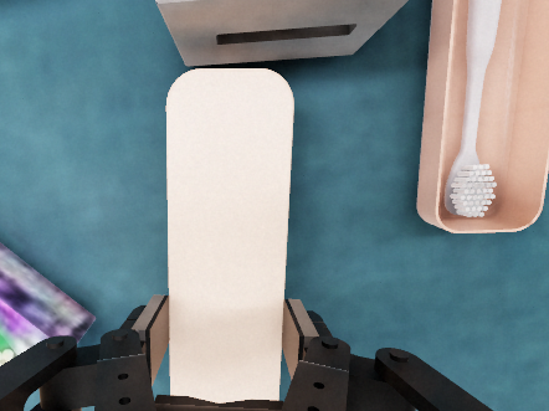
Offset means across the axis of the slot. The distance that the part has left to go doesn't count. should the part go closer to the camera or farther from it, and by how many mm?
farther from the camera, 8.2 mm

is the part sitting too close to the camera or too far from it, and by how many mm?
too close to the camera, 8.2 mm

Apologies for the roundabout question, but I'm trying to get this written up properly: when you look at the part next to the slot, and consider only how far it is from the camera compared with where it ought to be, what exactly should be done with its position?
Move it farther from the camera

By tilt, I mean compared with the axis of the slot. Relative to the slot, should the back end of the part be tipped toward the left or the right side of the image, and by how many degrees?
Toward the right side, 3 degrees

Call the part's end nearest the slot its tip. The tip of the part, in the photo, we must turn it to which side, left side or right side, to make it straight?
left

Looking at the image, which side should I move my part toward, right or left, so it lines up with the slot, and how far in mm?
Right, 21.5 mm
